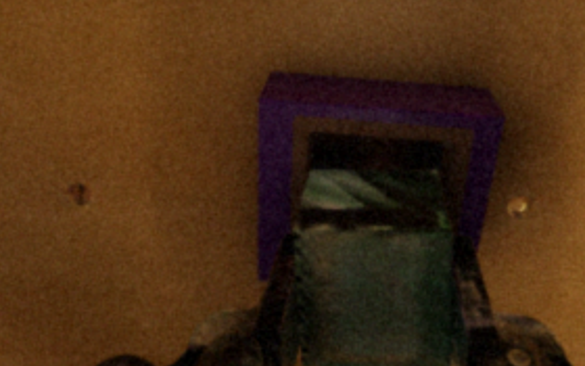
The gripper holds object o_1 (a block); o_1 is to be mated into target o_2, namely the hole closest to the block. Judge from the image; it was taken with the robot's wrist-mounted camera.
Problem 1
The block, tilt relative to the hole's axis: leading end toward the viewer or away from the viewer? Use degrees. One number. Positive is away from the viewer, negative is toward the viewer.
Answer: 7

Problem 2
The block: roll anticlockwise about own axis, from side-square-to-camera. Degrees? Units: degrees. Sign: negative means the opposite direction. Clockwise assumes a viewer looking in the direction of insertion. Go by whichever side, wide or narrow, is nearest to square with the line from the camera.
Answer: 1

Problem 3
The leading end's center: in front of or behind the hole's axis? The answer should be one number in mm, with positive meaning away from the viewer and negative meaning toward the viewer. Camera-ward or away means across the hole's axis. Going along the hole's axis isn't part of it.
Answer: 5.7

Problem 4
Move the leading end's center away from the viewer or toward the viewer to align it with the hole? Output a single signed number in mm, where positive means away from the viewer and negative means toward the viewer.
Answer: -5.7

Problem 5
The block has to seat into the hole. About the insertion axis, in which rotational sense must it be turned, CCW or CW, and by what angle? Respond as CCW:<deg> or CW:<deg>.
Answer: CW:6

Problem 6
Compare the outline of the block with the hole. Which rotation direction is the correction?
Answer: Clockwise

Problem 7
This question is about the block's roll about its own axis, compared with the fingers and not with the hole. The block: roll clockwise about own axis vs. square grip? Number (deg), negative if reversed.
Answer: -1
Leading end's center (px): (375, 230)
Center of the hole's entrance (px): (376, 203)
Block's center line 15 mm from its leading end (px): (375, 263)
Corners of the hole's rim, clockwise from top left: (308, 131), (459, 142), (437, 267), (302, 257)
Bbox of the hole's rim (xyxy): [302, 131, 459, 267]
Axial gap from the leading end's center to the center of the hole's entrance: 5.1 mm
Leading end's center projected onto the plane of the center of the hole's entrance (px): (375, 218)
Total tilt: 7°
